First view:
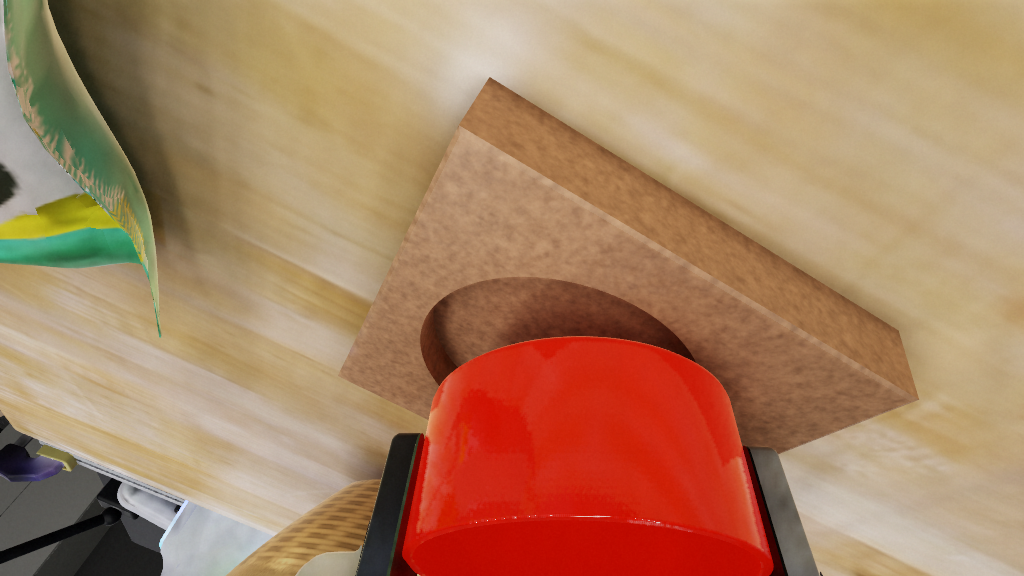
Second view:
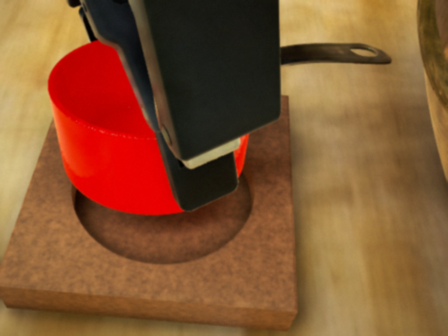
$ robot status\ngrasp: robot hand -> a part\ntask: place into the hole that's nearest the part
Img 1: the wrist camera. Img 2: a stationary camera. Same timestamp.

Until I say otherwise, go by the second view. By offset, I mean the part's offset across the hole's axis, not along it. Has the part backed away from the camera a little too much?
Yes
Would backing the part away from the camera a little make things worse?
Yes
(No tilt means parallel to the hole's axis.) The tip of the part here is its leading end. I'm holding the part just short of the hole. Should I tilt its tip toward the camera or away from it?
Away from the camera.
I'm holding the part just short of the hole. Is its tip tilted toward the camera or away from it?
Toward the camera.
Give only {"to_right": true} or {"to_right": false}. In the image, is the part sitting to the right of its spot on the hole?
{"to_right": false}
